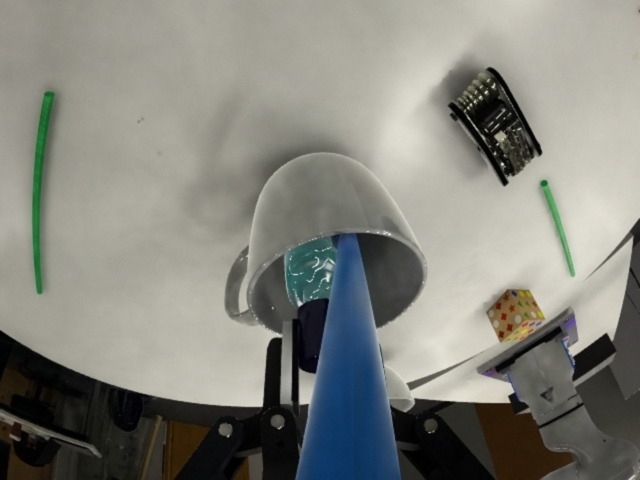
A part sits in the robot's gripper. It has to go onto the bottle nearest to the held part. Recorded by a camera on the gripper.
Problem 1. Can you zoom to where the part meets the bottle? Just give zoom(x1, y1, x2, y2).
zoom(270, 230, 380, 340)
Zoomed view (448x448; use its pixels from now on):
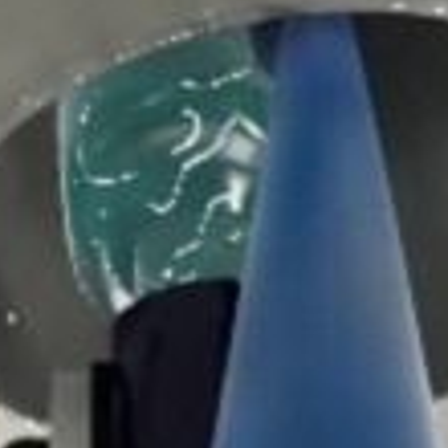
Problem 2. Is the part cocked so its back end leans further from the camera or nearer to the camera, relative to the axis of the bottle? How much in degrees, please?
3.7° further
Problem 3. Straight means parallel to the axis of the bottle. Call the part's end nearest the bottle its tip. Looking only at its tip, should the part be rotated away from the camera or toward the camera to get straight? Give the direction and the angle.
Away from the camera, 3.7°
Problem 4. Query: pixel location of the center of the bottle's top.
[196, 252]
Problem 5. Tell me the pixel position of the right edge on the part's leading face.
[309, 318]
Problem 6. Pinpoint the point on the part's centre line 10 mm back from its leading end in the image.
[217, 410]
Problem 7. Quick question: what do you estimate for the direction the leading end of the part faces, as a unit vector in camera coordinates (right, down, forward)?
[-0.08, -0.73, 0.68]
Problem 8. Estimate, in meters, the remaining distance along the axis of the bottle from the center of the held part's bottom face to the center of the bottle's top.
0.013 m
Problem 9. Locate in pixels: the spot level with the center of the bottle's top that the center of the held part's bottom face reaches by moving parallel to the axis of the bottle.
[196, 242]
